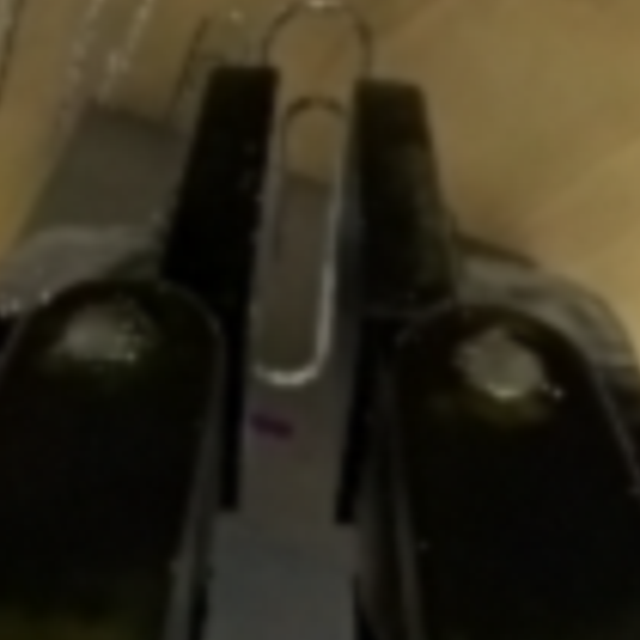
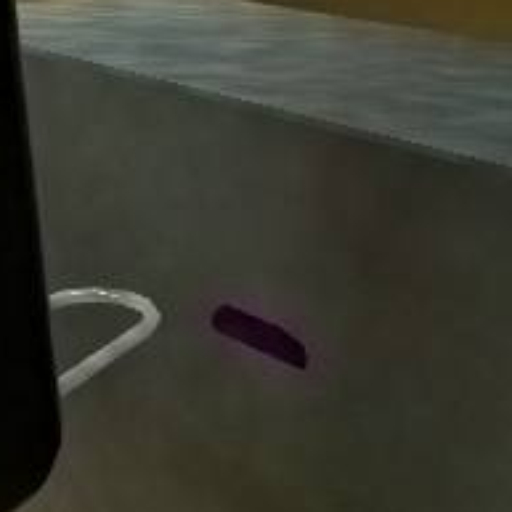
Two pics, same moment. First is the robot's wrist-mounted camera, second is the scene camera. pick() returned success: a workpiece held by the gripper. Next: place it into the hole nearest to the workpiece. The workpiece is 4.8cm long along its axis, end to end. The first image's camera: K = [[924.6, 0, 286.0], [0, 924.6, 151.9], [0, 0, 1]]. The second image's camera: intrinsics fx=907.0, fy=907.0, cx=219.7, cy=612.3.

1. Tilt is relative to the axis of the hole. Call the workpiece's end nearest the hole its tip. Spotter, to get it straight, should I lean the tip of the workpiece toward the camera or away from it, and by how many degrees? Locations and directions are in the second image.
Toward the camera, 15°

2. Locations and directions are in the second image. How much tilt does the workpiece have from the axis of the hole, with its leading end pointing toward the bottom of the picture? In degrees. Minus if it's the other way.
-9

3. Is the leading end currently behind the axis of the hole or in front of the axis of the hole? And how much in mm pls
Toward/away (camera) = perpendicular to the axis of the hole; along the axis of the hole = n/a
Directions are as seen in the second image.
4.3 mm in front

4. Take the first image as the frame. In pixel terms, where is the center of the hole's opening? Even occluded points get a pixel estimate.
[250, 420]

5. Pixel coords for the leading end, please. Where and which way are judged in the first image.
[281, 382]

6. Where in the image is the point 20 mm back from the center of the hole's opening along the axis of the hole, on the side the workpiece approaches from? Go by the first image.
[307, 312]

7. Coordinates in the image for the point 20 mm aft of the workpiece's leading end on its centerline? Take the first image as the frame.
[294, 243]

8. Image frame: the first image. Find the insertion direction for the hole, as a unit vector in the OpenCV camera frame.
[-0.37, 0.80, 0.47]

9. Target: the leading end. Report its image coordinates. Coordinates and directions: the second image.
[129, 294]

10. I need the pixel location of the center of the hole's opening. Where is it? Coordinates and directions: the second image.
[257, 333]

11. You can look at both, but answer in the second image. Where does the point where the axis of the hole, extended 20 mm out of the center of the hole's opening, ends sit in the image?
[66, 405]

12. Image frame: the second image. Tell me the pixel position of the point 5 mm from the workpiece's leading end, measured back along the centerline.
[88, 319]

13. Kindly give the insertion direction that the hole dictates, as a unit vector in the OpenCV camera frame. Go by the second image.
[0.73, -0.43, 0.53]

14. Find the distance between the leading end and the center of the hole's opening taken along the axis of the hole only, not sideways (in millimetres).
14.4

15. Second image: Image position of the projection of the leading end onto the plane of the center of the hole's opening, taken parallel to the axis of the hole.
[269, 251]

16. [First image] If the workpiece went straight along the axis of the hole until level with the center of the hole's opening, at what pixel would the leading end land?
[239, 460]
